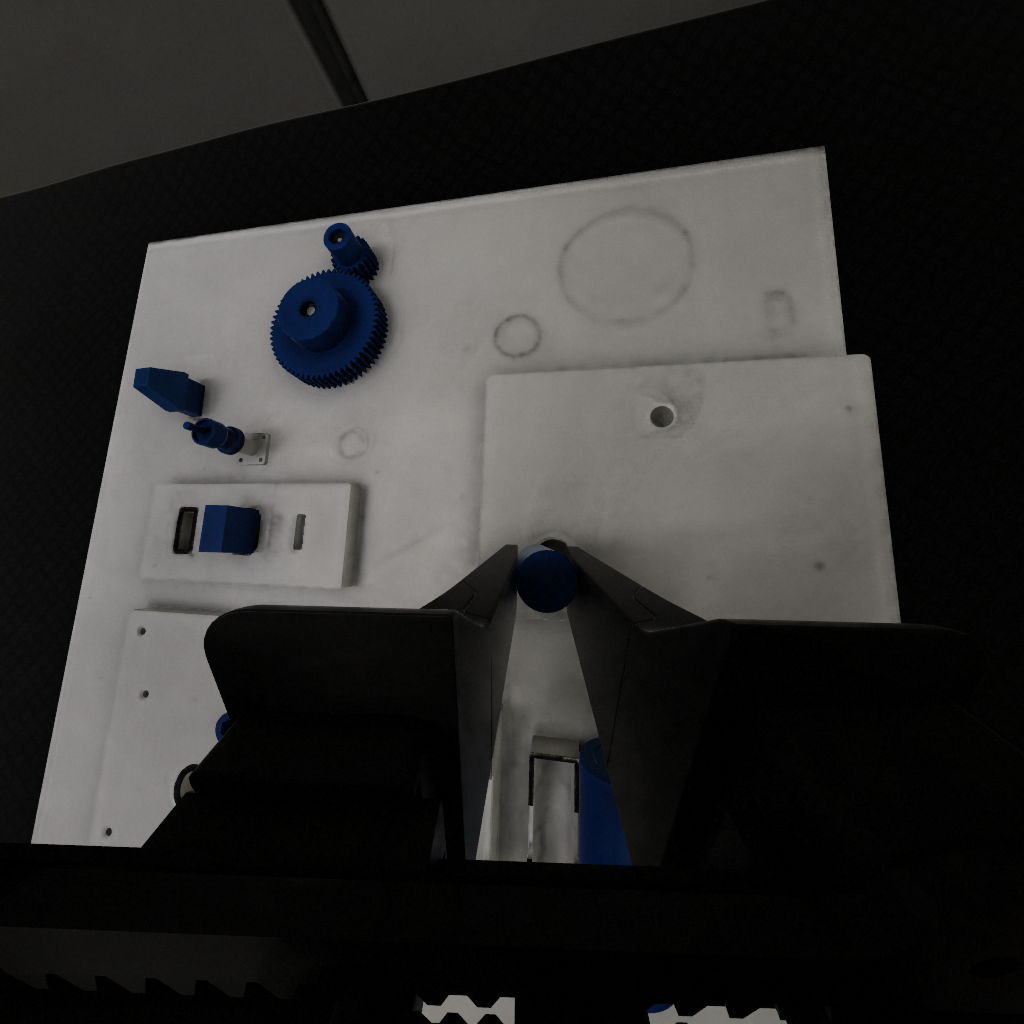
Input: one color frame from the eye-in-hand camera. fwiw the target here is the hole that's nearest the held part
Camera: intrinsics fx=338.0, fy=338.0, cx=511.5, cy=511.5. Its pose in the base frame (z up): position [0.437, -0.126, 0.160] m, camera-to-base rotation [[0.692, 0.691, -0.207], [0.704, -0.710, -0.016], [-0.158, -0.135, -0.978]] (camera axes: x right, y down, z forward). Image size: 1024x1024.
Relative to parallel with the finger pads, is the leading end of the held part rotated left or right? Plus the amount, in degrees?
0°
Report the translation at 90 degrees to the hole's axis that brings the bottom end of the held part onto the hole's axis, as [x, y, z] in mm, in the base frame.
[2.8, 6.0, 0.0]
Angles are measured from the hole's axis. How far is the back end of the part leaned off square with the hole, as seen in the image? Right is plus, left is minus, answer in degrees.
8°
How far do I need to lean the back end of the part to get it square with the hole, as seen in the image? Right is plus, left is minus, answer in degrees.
-8°
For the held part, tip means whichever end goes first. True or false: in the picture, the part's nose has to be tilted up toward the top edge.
False
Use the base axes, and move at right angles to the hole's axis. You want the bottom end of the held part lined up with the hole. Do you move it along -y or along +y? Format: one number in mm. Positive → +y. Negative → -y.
+6
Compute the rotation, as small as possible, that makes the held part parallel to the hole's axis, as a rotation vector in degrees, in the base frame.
[3, -9, 0]
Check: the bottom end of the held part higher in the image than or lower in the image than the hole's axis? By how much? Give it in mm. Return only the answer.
Lower, 2 mm
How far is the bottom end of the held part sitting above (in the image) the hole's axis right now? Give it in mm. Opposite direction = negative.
-2
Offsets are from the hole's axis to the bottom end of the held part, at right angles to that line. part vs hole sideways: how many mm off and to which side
6 mm, left
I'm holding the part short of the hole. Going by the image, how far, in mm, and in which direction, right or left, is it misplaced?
6 mm, left
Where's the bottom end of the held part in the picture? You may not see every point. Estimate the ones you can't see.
(535,564)
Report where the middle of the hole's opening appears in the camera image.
(551,558)
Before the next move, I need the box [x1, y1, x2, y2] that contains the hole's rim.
[531, 537, 573, 580]
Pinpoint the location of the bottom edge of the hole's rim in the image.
(552,580)
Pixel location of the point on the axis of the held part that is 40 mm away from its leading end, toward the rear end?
(544,577)
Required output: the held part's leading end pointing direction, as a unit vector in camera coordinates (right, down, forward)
[0.01, 0.06, 1.00]
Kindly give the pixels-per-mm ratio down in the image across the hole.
2.5
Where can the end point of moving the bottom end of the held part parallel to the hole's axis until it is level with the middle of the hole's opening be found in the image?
(536,564)
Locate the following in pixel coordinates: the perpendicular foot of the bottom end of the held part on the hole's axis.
(551,558)
